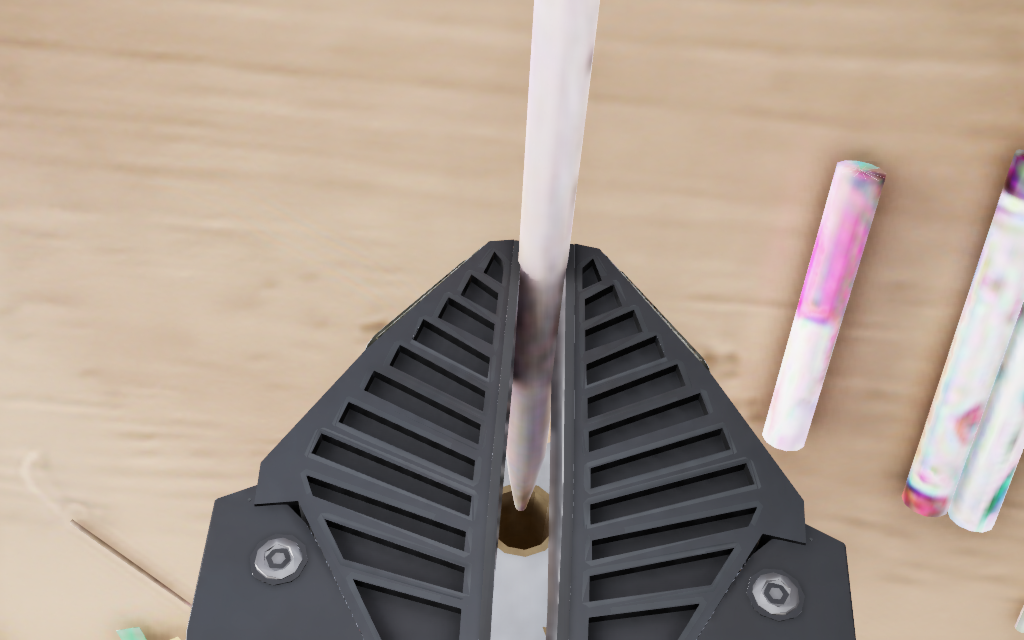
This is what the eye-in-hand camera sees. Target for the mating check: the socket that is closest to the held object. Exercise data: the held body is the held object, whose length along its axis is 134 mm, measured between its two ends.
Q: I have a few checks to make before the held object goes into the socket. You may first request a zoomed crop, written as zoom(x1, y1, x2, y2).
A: zoom(420, 420, 590, 590)
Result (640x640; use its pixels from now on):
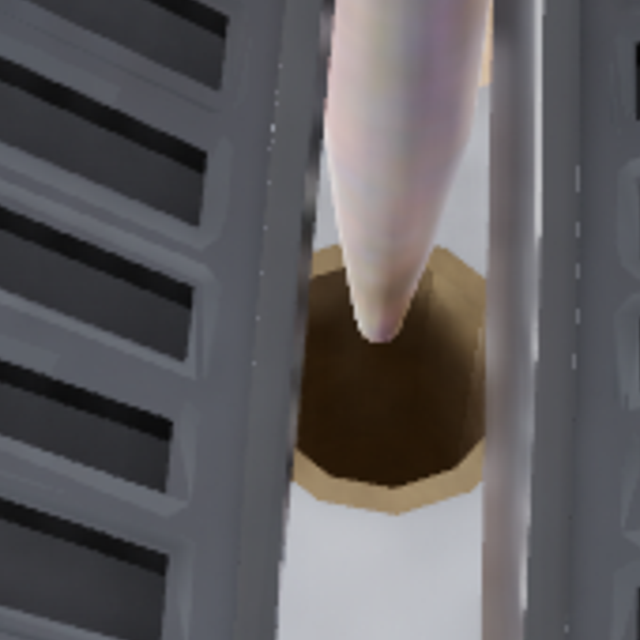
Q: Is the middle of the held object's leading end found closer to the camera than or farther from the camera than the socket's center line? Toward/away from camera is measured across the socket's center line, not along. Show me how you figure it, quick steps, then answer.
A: Leading end at [379, 323], socket at [382, 371]
Gap along the axis ≈ 0.3 mm
Pushed straight in, it lands at [378, 325]
Its miss has a component of 45.2 px farther from the camera
Scale that way ≈ 19.1 px/mm
Offset = 45.2 / 19.1 = 2.4 mm
Final answer: Farther
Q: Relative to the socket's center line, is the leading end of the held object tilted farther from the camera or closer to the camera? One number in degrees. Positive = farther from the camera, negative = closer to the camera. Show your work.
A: Leading end at [379, 323]
20 mm back along its center line: [397, 128]
If it were straight, that would be at [402, 126]
The difference has a component of 2.3 px closer to the camera
At about 20.09 px/mm, that's 2.3 / 20.09 = 0.1 mm
Its rear end leans asin(0.1 / 20) = 0° that way
Final answer: 0
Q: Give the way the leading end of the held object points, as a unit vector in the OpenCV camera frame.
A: [-0.03, 0.57, 0.82]
